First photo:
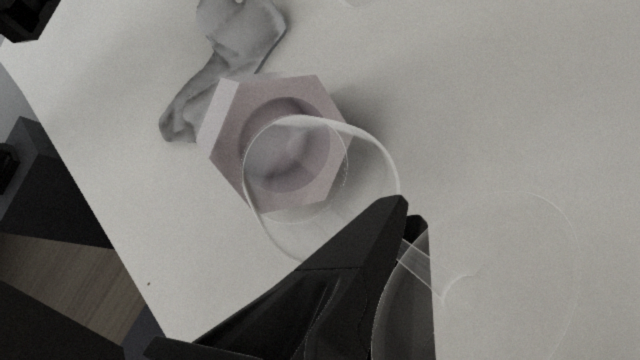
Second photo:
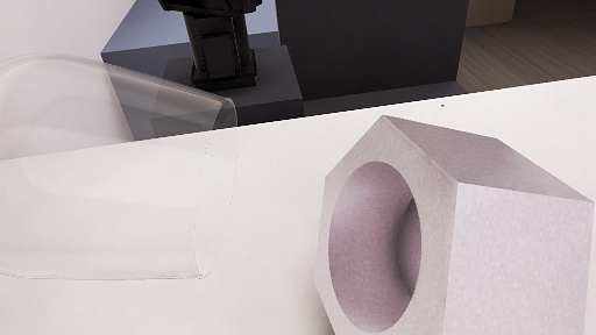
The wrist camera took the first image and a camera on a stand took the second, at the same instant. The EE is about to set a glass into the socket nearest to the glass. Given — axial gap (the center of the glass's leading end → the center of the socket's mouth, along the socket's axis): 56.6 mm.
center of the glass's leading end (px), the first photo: (295, 169)
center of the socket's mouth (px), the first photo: (285, 146)
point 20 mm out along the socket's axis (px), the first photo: (297, 152)
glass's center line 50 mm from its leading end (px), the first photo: (336, 201)
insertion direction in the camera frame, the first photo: [-0.39, -0.26, 0.89]
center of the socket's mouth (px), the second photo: (366, 243)
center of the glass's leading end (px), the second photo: (213, 186)
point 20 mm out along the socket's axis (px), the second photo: (315, 239)
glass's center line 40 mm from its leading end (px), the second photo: (64, 166)
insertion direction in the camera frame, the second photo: [0.92, 0.13, 0.37]
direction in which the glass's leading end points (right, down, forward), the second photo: [0.92, 0.15, 0.36]
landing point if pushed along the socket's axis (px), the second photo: (372, 204)
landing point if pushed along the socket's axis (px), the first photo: (263, 147)
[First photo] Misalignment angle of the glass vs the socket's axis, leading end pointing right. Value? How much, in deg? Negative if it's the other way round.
1
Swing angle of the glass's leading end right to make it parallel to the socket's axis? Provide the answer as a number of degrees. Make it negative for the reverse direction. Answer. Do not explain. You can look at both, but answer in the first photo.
-1
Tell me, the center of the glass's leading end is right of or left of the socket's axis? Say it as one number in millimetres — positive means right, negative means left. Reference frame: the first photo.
-14
